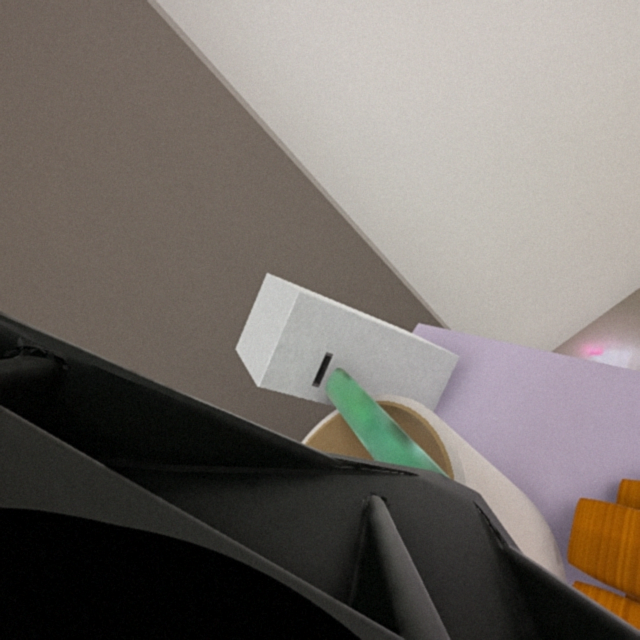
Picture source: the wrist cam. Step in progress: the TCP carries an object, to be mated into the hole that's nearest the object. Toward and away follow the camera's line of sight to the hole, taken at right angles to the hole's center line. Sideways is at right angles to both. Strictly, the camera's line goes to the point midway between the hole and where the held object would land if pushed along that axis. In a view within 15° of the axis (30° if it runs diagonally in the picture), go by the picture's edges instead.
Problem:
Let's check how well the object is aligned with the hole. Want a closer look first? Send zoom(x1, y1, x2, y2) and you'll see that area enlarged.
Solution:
zoom(290, 330, 400, 440)
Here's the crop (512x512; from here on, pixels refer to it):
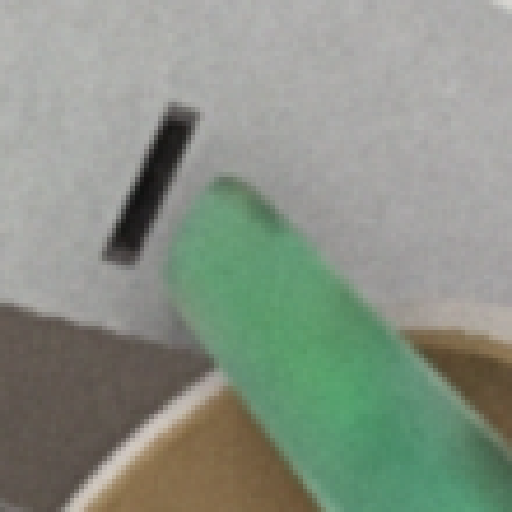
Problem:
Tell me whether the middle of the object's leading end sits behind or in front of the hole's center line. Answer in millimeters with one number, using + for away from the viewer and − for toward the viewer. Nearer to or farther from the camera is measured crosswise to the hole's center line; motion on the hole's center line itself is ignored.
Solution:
0
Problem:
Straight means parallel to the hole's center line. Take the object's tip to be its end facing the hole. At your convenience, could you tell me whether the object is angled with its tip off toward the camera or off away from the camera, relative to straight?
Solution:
Away
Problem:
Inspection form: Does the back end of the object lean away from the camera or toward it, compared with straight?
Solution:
The back end leans 5° toward the camera.
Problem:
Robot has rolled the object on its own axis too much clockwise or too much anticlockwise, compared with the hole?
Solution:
clockwise
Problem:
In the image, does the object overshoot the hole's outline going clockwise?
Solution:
Yes.
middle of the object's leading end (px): (193, 220)
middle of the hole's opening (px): (151, 185)
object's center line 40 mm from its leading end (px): (365, 424)
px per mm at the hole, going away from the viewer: 8.4
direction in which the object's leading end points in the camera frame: [-0.29, -0.24, 0.93]
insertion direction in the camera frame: [-0.39, -0.26, 0.88]
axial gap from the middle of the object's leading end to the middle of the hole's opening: 9 mm
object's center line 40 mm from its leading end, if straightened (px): (413, 428)
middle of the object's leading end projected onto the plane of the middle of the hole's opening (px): (156, 185)
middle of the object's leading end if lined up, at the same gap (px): (189, 221)
